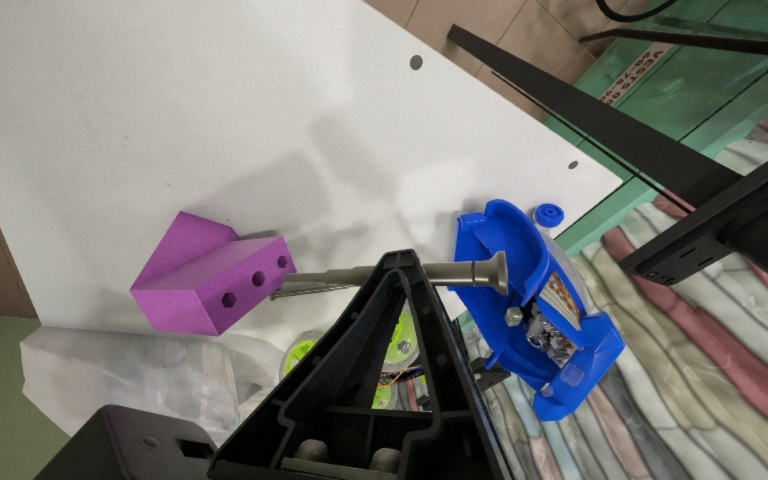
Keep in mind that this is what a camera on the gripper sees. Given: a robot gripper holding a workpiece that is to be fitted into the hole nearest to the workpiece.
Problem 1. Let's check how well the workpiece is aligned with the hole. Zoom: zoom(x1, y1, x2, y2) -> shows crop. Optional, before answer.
zoom(220, 210, 360, 350)
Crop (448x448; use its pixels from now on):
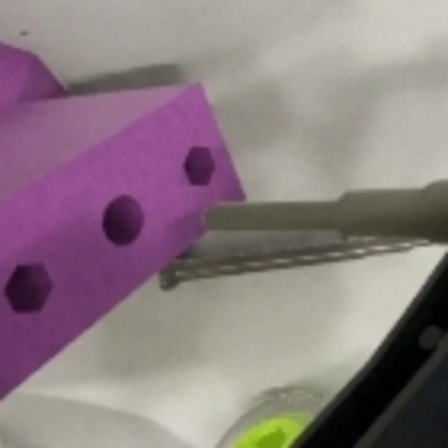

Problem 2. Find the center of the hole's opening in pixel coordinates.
[123, 220]

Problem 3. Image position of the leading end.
[200, 218]

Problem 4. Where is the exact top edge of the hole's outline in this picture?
[124, 195]

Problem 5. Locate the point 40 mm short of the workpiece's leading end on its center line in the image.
[413, 212]

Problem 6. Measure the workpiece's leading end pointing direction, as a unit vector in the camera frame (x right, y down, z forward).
[-0.90, 0.08, 0.43]

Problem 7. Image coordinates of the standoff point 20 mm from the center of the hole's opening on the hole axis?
[210, 218]

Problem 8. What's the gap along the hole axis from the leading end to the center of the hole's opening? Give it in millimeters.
23 mm

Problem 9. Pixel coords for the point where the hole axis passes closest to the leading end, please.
[222, 217]

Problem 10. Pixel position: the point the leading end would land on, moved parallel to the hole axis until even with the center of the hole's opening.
[99, 221]

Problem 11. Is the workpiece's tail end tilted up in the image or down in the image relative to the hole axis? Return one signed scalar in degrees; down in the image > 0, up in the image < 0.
0

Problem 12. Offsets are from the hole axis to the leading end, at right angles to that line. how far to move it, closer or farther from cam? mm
farther, 5 mm

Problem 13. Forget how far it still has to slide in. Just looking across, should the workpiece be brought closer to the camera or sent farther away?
farther away
